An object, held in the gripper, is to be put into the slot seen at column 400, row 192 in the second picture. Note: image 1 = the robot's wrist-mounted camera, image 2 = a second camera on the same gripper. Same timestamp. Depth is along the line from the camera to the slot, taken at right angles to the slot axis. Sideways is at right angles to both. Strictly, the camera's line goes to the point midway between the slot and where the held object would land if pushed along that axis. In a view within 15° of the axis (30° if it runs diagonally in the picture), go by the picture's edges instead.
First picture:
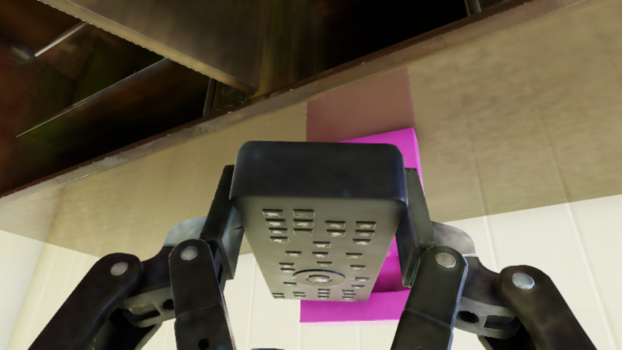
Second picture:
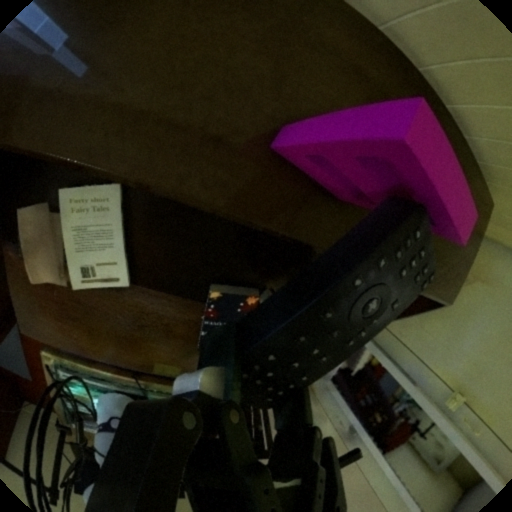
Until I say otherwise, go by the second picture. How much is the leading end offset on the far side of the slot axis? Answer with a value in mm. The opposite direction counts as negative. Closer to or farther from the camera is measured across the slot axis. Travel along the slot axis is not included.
16

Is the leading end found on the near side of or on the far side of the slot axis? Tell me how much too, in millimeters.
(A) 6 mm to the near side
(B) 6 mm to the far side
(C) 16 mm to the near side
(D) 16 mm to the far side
D

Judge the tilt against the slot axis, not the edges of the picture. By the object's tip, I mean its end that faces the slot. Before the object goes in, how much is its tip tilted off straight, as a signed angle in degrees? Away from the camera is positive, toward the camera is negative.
+14.6°

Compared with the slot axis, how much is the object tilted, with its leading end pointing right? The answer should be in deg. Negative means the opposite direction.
14.5
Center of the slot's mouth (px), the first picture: (363, 273)
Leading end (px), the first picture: (320, 282)
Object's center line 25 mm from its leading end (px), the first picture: (320, 270)
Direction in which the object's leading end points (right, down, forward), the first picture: [0.02, 0.52, 0.85]
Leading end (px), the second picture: (419, 235)
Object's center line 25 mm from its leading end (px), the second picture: (391, 264)
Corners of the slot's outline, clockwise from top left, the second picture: (351, 155), (389, 158), (437, 227), (406, 215)
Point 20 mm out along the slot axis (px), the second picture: (382, 225)
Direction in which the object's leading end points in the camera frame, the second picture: [0.77, -0.63, -0.08]
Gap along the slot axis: 10 mm
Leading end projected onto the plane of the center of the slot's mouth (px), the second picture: (427, 220)
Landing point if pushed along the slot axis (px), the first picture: (325, 286)

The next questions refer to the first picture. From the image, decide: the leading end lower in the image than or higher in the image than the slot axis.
Lower

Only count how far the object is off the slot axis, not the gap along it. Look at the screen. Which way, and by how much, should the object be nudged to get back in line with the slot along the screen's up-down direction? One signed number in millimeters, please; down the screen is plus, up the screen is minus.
-6 mm

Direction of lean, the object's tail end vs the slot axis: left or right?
Right

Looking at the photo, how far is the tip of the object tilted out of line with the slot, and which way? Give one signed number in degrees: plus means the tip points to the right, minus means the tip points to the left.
-20.3°
